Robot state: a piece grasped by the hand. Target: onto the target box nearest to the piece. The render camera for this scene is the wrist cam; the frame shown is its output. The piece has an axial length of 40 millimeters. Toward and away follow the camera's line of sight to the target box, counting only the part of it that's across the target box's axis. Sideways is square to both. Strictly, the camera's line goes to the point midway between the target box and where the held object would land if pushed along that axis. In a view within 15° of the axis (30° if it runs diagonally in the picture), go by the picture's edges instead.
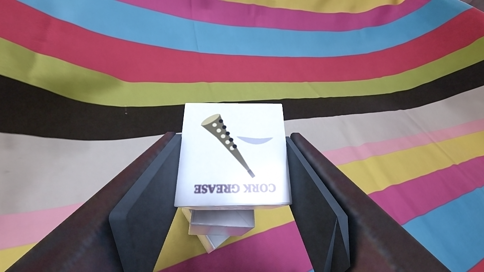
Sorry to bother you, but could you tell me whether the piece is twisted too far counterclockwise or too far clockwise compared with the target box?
Counterclockwise
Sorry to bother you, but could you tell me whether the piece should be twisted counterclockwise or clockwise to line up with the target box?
Clockwise
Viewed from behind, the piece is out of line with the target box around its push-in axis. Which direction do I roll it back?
Clockwise
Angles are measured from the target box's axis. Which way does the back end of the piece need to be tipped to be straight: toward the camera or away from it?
The back end needs to be tipped away from the camera.
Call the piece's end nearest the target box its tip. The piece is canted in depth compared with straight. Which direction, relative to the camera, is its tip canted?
Away from the camera
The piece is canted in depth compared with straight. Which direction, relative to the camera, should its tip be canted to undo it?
Toward the camera
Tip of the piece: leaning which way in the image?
Right
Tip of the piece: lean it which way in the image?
Left
